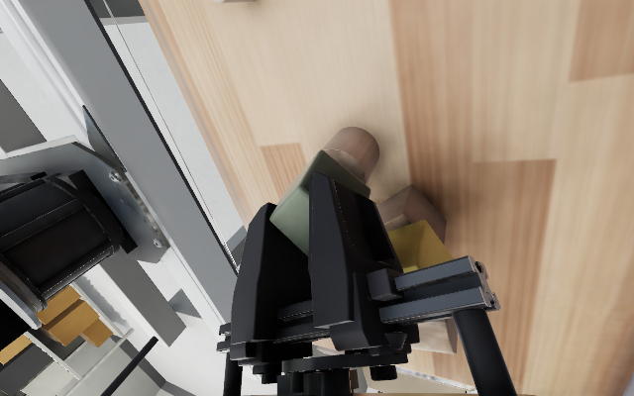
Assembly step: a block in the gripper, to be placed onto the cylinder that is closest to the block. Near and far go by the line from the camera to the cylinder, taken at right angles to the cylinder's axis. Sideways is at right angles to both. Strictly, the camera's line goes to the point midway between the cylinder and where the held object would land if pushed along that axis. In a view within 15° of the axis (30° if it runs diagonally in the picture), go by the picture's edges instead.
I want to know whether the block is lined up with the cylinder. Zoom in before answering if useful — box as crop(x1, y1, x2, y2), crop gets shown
crop(270, 110, 400, 240)
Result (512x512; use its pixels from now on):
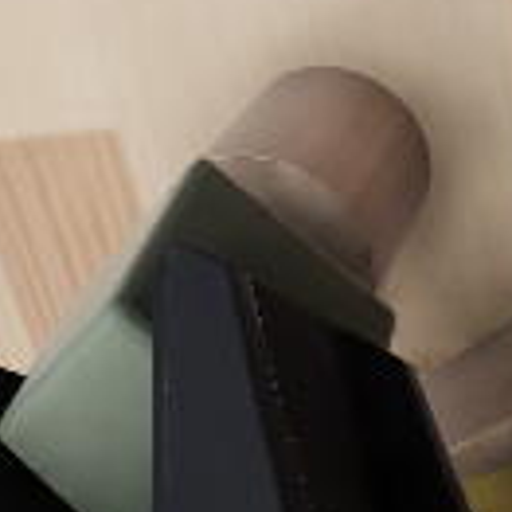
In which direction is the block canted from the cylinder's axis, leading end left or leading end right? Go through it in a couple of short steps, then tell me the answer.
Leading end at (230, 307)
10 mm back along its center line: (207, 362)
If it were straight, that would be at (195, 356)
The difference has a component of 13.2 px right
At about 9.55 px/mm, that's 13.2 / 9.55 = 1.4 mm
Its tail end leans asin(1.4 / 10) = 8° that way, so its leading end points left
Answer: left
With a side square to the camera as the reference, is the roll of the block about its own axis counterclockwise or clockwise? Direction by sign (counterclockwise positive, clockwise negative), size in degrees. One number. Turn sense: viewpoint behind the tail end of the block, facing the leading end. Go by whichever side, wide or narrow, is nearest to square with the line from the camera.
-19
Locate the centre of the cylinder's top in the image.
(257, 268)
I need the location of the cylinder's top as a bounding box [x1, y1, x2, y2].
[148, 156, 373, 369]
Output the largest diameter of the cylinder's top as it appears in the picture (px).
241
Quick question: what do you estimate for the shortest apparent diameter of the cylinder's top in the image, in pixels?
195
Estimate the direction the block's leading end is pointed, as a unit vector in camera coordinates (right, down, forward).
[0.27, -0.60, 0.76]
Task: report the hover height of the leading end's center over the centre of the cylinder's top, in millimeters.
9.2
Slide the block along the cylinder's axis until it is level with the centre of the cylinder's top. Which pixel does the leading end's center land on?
(258, 267)
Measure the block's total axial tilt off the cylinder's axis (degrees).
8
